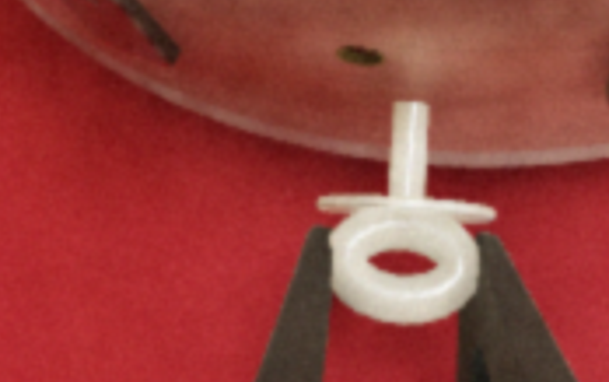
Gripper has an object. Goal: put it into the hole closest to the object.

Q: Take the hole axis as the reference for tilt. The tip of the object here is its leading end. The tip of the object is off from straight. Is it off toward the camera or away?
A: toward
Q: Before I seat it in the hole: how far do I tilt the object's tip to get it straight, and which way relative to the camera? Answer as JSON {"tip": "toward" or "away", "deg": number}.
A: {"tip": "away", "deg": 5.5}
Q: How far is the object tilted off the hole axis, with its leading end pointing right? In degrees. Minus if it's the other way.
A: -4.1
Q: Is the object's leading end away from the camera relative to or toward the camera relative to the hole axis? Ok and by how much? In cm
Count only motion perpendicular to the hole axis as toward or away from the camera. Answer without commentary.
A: Away, 0.9 cm
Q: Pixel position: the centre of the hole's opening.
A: (360, 57)
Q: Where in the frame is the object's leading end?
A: (411, 104)
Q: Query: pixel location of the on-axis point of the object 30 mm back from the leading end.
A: (400, 311)
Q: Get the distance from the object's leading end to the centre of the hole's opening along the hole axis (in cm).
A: 0.4 cm
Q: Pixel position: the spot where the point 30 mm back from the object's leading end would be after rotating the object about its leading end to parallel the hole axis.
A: (386, 309)
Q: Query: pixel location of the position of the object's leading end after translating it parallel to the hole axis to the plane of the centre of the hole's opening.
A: (413, 83)
